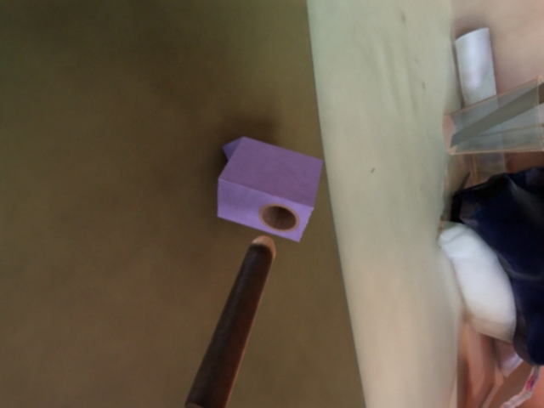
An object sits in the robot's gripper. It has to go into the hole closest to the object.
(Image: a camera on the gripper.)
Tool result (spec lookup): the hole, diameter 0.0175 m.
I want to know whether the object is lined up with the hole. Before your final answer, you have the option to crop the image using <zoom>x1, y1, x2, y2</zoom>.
<zoom>190, 160, 390, 360</zoom>
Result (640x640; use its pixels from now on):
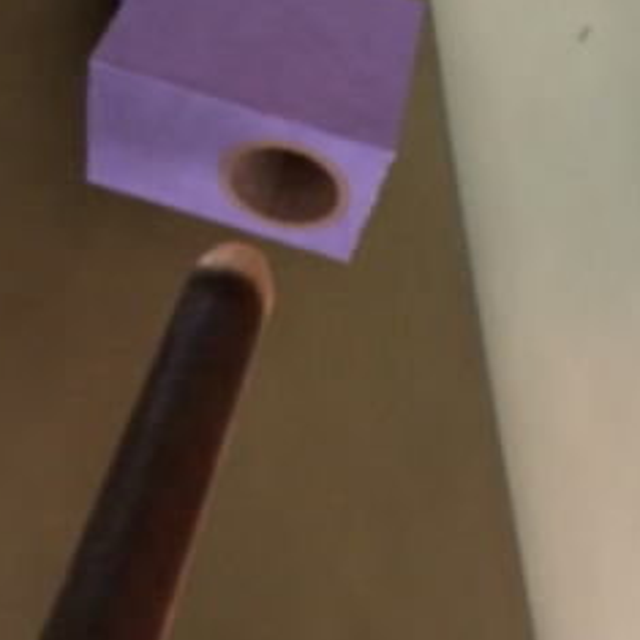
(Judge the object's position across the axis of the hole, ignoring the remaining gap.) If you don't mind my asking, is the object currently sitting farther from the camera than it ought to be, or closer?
closer
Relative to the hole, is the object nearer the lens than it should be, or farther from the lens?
Nearer
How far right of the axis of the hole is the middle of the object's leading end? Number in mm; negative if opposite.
-2.7
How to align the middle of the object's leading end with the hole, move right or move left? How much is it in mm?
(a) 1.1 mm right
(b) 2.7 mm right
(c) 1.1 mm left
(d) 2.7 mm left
b
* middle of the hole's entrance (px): [283, 187]
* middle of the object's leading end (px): [240, 260]
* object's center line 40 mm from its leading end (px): [128, 564]
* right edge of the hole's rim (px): [338, 204]
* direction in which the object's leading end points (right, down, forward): [0.27, -0.69, 0.67]
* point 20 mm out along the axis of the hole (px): [250, 293]
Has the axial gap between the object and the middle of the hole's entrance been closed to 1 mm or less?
no
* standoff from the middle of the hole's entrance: 18.9 mm
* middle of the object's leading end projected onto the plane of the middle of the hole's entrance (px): [273, 159]
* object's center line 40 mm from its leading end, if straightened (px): [137, 567]
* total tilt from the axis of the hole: 1 degree
